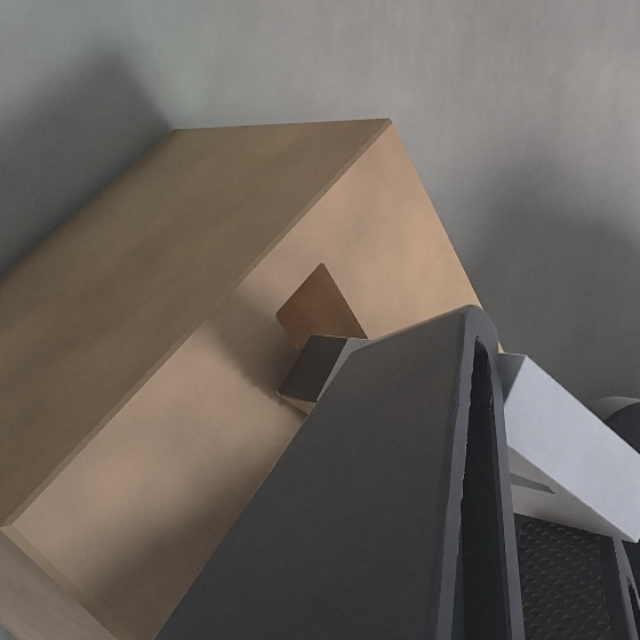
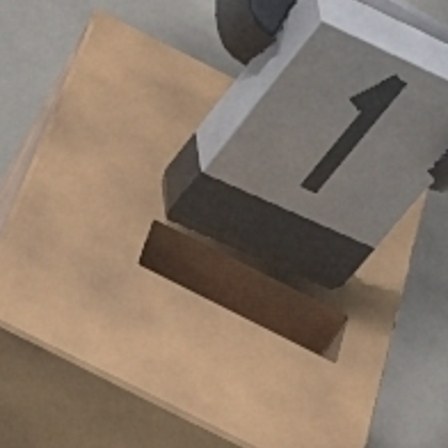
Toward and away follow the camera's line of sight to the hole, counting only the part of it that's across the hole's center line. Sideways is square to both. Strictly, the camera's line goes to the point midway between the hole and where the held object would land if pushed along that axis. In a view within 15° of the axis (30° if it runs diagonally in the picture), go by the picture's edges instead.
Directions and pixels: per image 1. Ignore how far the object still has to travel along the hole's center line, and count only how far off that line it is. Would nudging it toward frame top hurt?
No

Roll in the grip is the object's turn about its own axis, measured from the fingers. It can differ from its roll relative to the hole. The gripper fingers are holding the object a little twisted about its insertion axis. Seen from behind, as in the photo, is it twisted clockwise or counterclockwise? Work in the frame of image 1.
Counterclockwise

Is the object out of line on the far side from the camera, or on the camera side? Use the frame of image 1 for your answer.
On the camera side, 0.8 mm.

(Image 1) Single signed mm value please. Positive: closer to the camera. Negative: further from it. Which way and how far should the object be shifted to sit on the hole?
-0.8

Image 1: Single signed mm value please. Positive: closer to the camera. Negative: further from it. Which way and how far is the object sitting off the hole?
0.8

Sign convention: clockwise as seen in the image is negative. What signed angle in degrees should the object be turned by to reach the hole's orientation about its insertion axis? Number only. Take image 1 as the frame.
-16.6

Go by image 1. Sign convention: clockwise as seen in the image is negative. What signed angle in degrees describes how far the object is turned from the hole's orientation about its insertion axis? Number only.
16.6

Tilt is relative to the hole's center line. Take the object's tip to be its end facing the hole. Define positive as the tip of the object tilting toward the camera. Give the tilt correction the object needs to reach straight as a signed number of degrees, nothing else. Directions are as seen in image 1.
9.1

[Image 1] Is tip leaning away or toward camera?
away
